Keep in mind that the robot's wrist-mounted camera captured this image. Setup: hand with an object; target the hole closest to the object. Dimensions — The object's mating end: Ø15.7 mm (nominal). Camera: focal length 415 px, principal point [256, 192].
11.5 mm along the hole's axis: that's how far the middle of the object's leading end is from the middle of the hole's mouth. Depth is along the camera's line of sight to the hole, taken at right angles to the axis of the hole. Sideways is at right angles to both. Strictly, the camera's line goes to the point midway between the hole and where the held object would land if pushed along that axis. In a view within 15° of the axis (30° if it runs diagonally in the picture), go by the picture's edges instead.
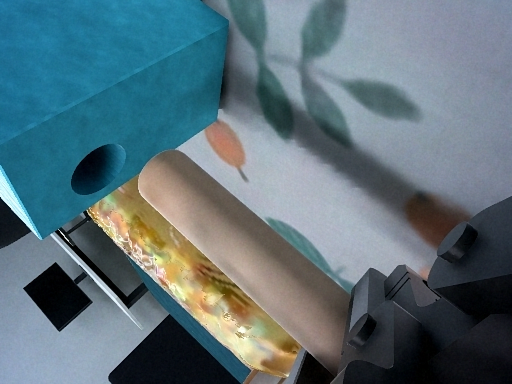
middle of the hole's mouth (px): [99, 169]
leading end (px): [153, 165]
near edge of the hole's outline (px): [84, 157]
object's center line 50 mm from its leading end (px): [297, 294]
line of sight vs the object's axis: 60°
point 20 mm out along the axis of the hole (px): [149, 216]
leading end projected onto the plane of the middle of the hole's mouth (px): [125, 140]

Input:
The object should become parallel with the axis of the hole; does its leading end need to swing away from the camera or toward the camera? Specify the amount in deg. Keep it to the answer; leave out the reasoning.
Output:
toward, 1°

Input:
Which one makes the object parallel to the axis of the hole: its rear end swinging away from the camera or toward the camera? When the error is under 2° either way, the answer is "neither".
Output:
neither
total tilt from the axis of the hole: 1°
